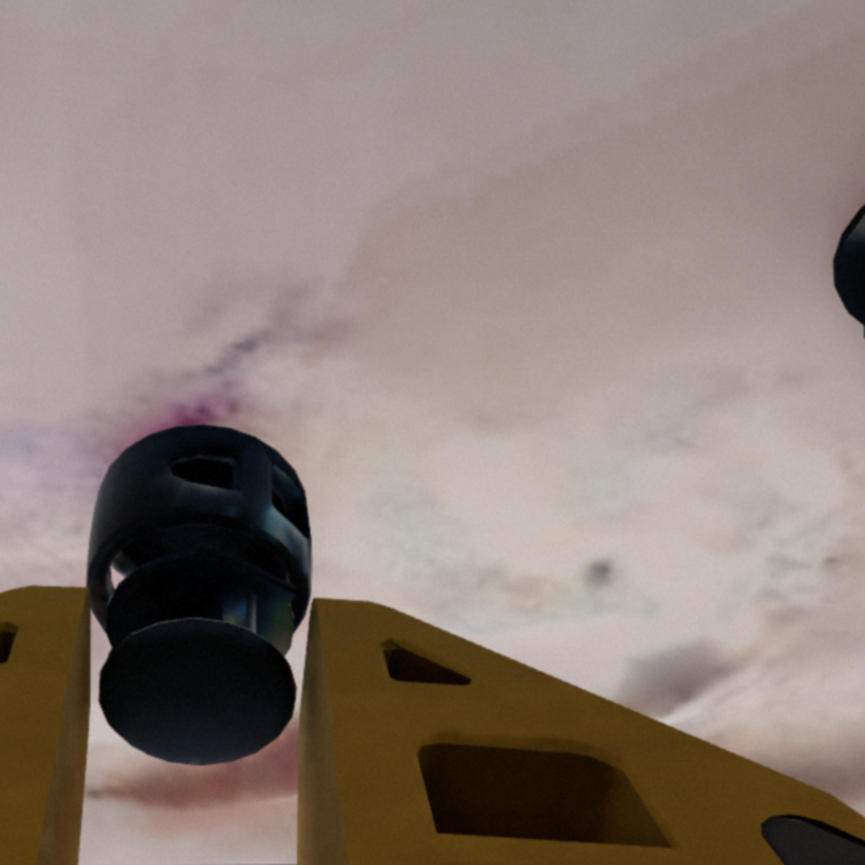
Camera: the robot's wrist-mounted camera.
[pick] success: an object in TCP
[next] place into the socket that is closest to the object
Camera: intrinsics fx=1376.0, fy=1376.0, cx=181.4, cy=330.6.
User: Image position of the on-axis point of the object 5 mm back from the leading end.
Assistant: (197, 673)
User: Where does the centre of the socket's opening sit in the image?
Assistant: (197, 597)
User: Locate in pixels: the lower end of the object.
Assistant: (199, 618)
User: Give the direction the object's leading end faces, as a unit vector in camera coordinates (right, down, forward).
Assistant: [0.04, -0.57, 0.82]
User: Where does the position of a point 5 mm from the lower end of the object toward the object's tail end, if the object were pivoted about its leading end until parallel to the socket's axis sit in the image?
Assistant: (197, 672)
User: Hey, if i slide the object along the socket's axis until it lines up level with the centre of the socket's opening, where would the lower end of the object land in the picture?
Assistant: (201, 597)
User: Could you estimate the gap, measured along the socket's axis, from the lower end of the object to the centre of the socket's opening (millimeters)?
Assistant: 2 mm
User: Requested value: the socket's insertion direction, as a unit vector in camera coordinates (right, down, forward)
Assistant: [0.05, -0.55, 0.83]
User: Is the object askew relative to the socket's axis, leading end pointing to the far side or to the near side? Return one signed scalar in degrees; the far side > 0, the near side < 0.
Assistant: -1
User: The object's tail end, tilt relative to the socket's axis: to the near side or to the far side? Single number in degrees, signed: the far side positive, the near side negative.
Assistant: 1
